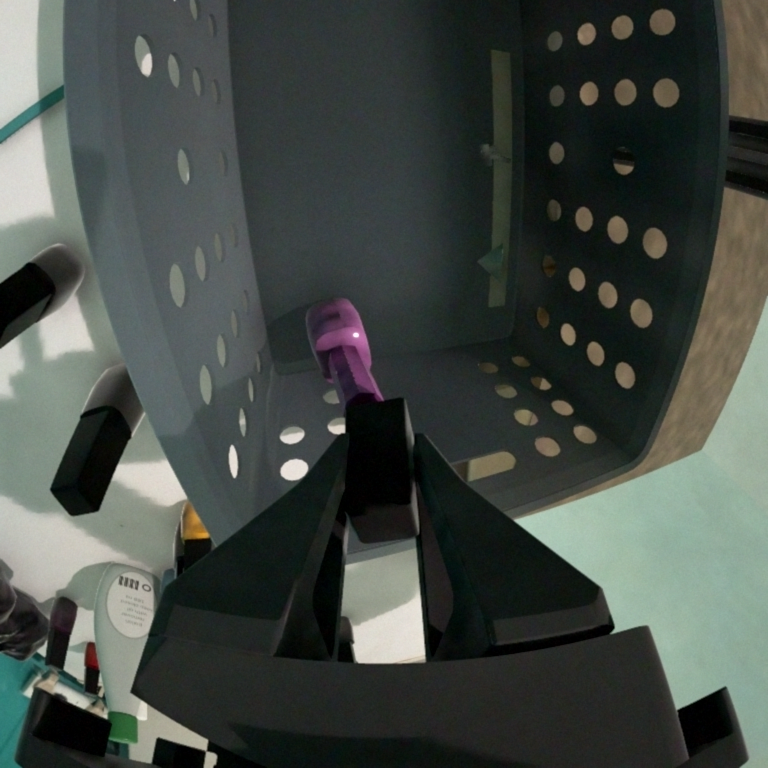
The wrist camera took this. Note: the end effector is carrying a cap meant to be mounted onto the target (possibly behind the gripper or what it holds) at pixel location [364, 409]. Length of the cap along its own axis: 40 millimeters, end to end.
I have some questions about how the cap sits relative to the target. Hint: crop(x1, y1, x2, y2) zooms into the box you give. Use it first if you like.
crop(310, 310, 520, 520)
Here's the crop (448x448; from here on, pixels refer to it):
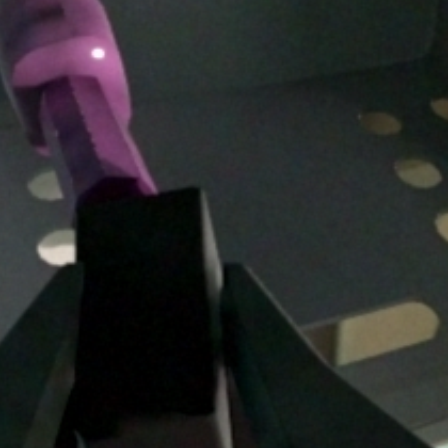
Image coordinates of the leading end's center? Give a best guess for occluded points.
x=150, y=246
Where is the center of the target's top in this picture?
x=116, y=213
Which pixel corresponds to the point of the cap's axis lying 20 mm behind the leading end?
x=152, y=341
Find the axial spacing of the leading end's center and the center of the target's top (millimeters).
10
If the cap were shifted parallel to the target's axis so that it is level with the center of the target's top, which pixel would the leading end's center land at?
x=134, y=208
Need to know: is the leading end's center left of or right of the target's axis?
Right
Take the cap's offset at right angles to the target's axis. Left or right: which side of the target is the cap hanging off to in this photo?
right
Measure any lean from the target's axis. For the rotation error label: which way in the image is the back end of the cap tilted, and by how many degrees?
Left, 14°
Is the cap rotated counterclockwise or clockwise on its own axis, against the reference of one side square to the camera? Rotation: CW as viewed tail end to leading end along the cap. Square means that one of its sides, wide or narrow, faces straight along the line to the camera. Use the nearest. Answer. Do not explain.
Counterclockwise
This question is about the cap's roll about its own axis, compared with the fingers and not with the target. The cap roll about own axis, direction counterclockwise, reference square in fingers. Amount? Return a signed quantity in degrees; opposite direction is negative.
+12
